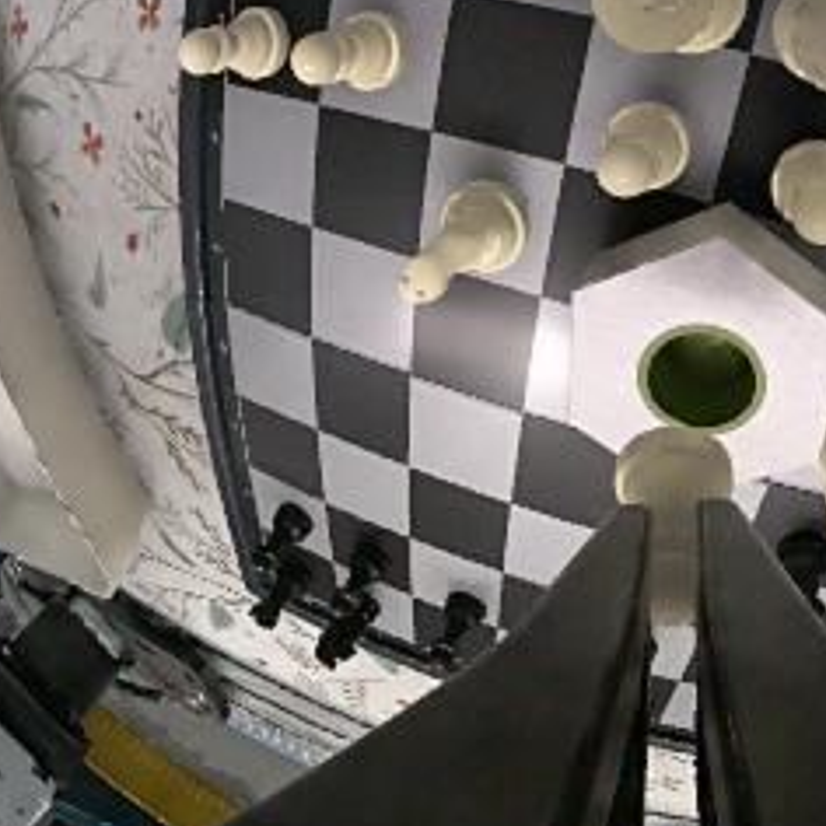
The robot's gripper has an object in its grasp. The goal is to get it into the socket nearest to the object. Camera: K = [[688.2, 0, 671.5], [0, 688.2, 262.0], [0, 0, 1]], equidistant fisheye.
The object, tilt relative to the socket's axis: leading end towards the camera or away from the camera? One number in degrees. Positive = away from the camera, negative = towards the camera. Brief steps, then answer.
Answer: If it were straight, the object would be seen about 39° from end-on
It's seen about 45° from end-on
Its tail end leans 45 - 39 = 6° away from the camera, so its leading end points towards the camera
So: -6
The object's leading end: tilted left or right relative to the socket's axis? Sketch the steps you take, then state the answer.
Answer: Leading end at [674, 467]
20 mm back along its center line: [673, 592]
If it were straight, that would be at [647, 578]
The difference has a component of 28.4 px right
At about 9.27 px/mm, that's 28.4 / 9.27 = 3.1 mm
Its tail end leans asin(3.1 / 20) = 9° that way, so its leading end points left
So: Left
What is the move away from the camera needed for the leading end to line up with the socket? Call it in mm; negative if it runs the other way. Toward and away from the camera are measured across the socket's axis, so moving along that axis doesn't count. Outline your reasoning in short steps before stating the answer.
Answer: Leading end at [674, 467], socket at [701, 382]
Gap along the axis ≈ 29.0 mm
Pushed straight in, it lands at [699, 360]
Its miss has a component of 20.8 px towards the camera
Scale that way ≈ 5.12 px/mm
Offset = 20.8 / 5.12 = 4.1 mm
So: +4.1
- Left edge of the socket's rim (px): [646, 370]
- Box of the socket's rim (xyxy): [646, 332, 756, 427]
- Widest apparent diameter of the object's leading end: 116 px
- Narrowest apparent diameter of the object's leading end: 81 px
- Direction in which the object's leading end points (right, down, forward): [0.01, -0.46, 0.89]
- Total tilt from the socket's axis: 10°
